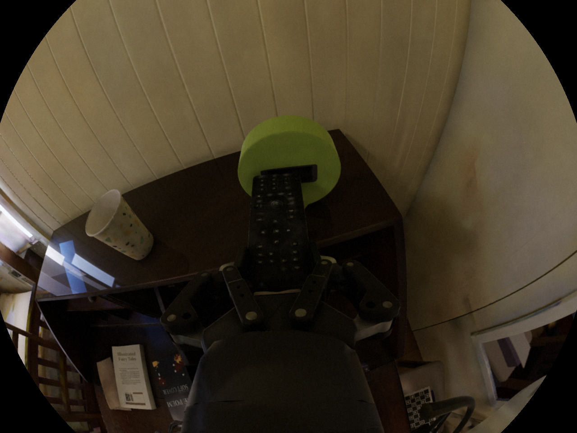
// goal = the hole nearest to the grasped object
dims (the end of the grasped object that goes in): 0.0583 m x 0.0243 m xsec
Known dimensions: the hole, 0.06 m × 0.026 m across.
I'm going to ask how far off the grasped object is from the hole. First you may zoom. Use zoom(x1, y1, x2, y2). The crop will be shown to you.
zoom(190, 120, 390, 320)
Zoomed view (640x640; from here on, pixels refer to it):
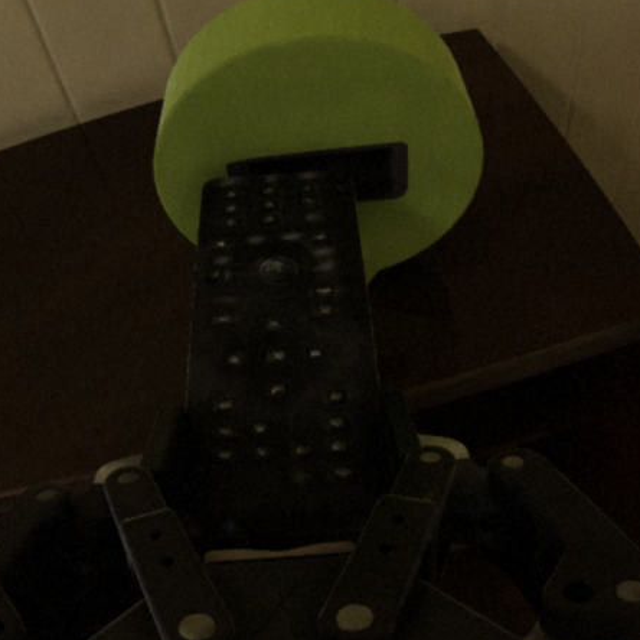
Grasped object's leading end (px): (278, 192)
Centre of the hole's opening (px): (319, 179)
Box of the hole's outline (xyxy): [239, 147, 395, 210]
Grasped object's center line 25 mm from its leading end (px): (279, 238)
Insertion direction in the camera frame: [-0.05, -0.81, 0.58]
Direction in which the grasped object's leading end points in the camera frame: [-0.05, -0.80, 0.60]
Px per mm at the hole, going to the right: 2.5
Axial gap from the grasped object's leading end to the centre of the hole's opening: 4.1 mm
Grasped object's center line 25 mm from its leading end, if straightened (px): (279, 239)
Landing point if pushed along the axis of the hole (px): (278, 185)
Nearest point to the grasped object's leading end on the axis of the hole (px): (320, 186)
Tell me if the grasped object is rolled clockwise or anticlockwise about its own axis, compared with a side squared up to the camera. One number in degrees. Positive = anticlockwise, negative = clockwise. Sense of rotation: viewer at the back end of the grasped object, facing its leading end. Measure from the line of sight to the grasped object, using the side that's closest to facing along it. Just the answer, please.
3
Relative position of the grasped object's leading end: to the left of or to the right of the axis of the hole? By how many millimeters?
Left, 16.7 mm
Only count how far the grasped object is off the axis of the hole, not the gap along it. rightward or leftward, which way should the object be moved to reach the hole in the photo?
rightward
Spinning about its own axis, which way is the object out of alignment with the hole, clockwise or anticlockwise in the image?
It's out clockwise.
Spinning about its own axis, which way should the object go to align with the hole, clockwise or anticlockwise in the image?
It should go anticlockwise.
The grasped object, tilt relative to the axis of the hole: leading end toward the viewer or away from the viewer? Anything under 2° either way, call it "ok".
ok
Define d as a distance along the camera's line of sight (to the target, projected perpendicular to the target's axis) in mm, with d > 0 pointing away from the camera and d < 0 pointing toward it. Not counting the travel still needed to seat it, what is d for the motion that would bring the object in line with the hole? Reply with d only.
-2.5
